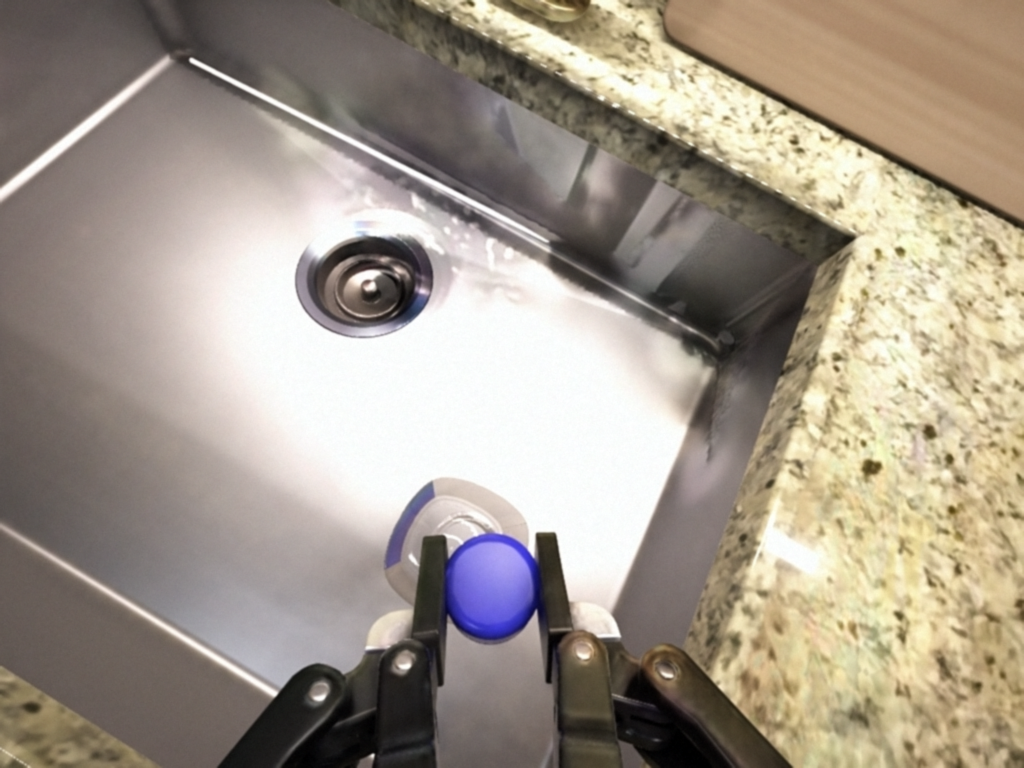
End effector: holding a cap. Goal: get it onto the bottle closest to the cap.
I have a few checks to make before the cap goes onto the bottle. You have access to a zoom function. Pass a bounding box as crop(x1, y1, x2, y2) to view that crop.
crop(360, 480, 610, 730)
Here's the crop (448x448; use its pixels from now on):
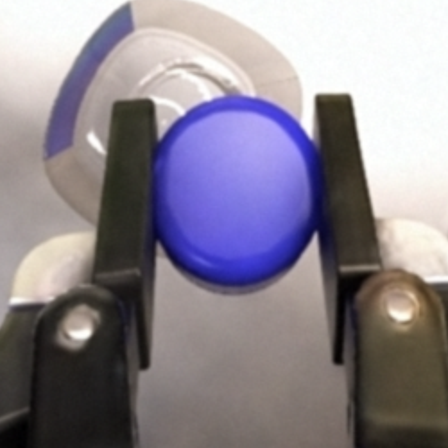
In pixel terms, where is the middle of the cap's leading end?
(235, 205)
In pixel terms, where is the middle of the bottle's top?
(190, 123)
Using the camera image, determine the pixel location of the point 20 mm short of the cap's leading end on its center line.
(235, 184)
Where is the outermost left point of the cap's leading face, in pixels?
(154, 207)
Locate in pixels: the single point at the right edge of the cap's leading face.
(314, 202)
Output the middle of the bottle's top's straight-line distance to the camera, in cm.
19.4 cm
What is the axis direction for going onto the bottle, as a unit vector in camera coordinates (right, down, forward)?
[-0.13, 0.31, 0.94]
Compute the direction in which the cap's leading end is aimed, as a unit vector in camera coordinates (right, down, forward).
[-0.04, 0.55, 0.84]
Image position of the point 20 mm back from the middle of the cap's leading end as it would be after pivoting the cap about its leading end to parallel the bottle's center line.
(246, 217)
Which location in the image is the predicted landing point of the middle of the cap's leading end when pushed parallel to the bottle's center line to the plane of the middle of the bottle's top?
(225, 194)
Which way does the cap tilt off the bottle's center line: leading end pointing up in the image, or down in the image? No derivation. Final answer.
Down
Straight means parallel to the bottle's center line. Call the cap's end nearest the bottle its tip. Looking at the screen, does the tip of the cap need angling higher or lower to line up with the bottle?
Higher
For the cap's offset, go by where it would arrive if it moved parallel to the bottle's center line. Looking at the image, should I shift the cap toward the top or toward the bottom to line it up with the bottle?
Shift it toward the top of the image.
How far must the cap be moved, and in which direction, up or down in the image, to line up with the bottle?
14.1 mm up
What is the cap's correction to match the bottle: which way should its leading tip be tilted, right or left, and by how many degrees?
Left, 5 degrees
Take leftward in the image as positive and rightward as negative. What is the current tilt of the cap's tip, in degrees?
-5°
